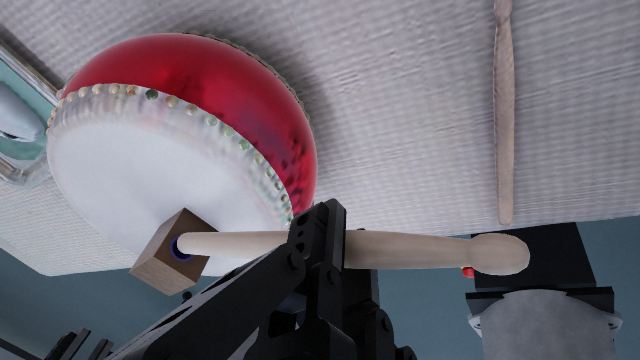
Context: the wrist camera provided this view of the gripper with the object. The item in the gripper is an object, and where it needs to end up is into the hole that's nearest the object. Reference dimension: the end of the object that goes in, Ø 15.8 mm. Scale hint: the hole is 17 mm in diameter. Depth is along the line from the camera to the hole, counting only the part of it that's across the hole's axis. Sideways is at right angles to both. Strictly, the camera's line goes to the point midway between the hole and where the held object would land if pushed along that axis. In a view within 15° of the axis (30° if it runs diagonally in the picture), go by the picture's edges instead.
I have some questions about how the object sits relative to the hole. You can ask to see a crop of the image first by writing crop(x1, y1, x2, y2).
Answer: crop(150, 180, 250, 280)
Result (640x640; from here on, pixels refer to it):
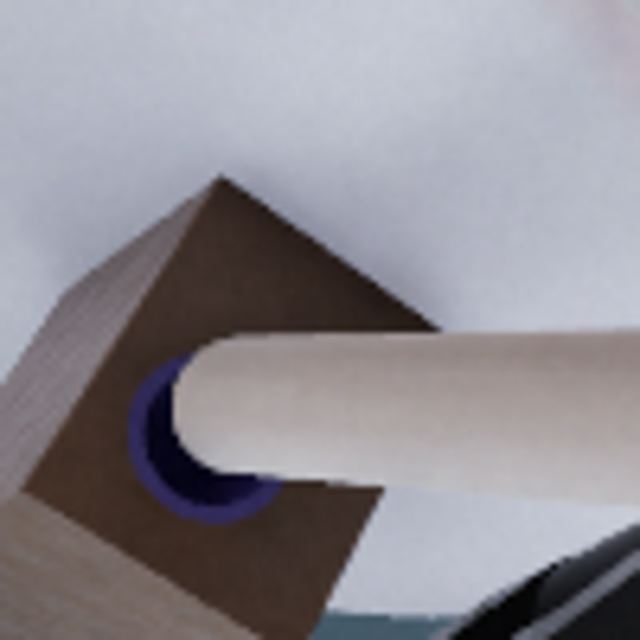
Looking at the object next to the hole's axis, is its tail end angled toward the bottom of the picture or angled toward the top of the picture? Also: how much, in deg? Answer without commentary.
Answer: down, 12°
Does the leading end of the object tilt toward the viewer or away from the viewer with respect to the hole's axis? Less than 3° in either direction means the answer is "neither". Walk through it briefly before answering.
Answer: Leading end at (233,403)
50 mm back along its center line: (416,410)
If it were straight, that would be at (458,265)
The difference has a component of 97.1 px toward the viewer
At about 8.11 px/mm, that's 97.1 / 8.11 = 12.0 mm
Its tail end leans asin(12.0 / 50) = 14° that way, so its leading end points away from the viewer
Final answer: away
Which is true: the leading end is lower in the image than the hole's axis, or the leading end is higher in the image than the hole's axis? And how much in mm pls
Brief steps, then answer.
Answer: Leading end at (233,403), hole at (212,436)
Gap along the axis ≈ 7.1 mm
Pushed straight in, it lands at (204,421)
Its miss has a component of 17.1 px toward the top of the picture
Scale that way ≈ 8.3 px/mm
Offset = 17.1 / 8.3 = 2.1 mm
Final answer: higher, 2.1 mm
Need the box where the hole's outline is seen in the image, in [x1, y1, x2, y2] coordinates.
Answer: [144, 368, 278, 506]
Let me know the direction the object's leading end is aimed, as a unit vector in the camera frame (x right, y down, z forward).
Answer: [-0.65, 0.11, 0.75]
